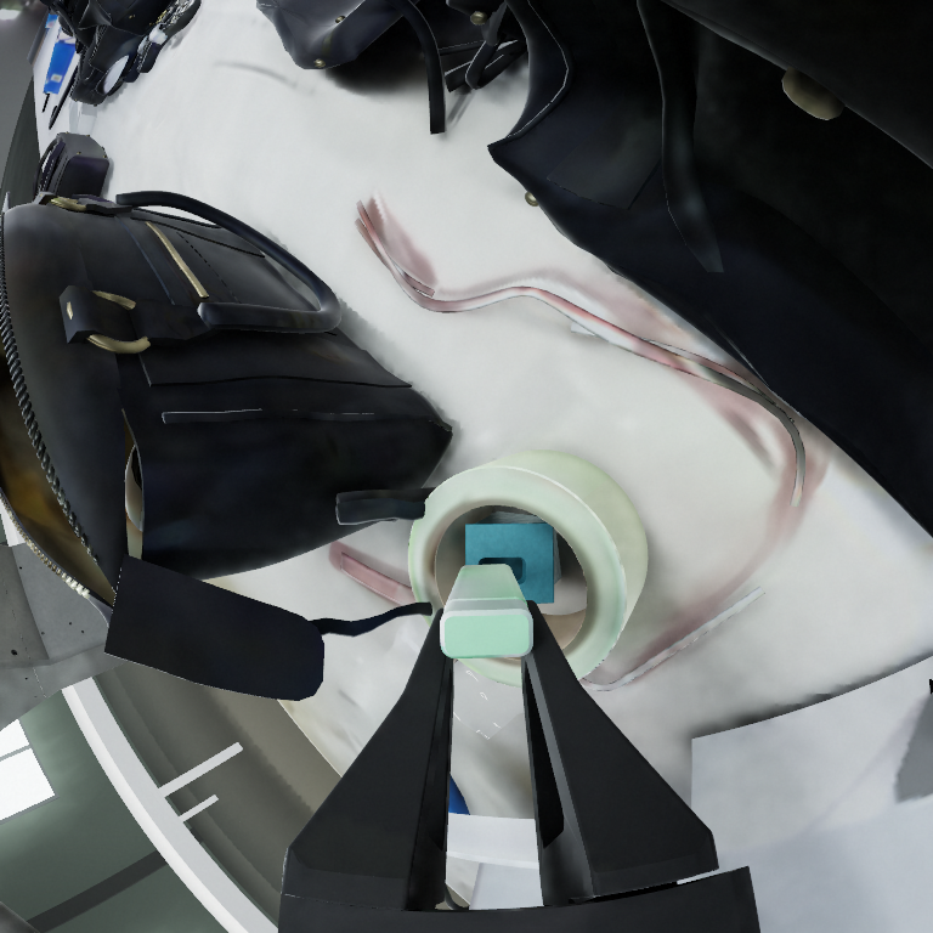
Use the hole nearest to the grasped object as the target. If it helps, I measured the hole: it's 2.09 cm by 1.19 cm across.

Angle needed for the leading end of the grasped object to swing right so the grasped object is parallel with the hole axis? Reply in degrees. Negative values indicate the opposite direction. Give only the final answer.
1

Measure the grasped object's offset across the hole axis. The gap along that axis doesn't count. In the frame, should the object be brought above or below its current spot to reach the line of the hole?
Above

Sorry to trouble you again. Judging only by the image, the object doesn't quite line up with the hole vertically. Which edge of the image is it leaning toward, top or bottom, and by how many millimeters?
Bottom, 2 mm

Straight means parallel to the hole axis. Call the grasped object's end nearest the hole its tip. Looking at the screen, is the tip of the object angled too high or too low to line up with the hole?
Too high
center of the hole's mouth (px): (502, 571)
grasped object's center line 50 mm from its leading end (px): (486, 602)
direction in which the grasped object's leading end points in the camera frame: [0.04, 0.09, 0.99]

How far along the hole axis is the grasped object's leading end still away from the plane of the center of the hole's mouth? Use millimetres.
Unclear when looking along the axis: roughly 17 to 39 mm. A look from the side would help.
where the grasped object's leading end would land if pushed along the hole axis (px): (486, 574)
